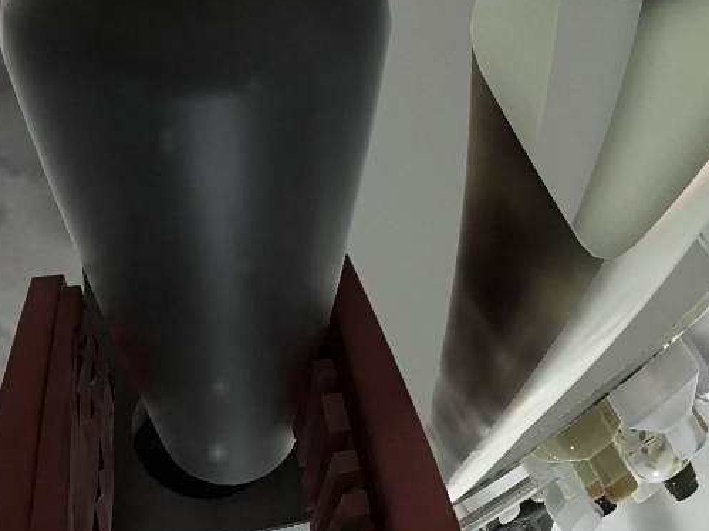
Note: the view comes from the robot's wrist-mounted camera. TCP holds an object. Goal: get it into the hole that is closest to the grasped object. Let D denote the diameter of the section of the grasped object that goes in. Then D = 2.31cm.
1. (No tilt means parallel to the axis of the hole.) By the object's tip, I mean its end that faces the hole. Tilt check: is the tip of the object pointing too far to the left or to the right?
right
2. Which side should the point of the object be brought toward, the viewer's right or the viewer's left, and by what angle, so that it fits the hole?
The viewer's left, 9°
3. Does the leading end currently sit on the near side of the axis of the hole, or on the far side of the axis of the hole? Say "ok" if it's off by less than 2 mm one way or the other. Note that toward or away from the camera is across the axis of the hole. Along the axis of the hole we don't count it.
ok
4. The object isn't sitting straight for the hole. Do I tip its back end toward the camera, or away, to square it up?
Away
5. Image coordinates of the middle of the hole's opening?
(204, 429)
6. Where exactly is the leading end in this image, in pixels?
(229, 419)
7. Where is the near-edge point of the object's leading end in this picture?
(206, 483)
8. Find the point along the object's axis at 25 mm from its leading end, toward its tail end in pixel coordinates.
(224, 350)
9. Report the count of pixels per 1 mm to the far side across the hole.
5.3
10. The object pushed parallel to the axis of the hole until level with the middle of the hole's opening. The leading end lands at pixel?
(224, 429)
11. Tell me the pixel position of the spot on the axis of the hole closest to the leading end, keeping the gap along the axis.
(207, 419)
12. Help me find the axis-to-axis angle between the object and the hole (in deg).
12
